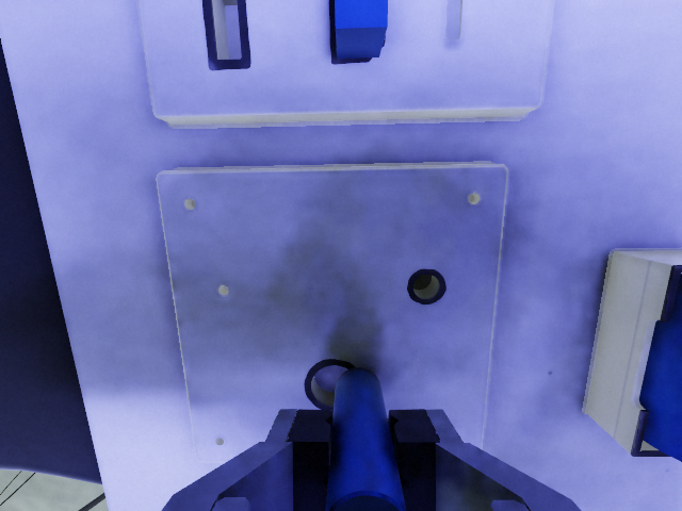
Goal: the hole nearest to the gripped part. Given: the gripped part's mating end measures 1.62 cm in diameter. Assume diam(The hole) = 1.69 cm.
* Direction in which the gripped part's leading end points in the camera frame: [0.03, -0.10, 0.99]
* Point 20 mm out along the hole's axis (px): x=332, y=429
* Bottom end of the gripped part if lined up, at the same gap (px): x=334, y=391
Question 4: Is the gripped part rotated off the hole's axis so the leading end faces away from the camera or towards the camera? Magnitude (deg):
6 deg away
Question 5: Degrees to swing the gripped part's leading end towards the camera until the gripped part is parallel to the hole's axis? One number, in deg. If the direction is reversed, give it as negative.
+6
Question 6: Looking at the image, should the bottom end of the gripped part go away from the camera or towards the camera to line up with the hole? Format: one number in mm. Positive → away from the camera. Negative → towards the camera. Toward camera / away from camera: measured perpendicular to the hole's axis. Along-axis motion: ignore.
+1
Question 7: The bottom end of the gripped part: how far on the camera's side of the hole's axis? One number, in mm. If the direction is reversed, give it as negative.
+1
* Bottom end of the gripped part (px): x=358, y=388
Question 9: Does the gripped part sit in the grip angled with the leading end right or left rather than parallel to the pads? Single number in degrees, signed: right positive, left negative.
0
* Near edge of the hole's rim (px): x=334, y=365
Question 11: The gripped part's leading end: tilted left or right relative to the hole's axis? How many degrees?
1 deg right
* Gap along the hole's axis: 3 mm
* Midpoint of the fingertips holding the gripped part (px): x=360, y=431
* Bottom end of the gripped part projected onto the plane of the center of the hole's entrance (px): x=357, y=383
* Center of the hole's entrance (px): x=334, y=386
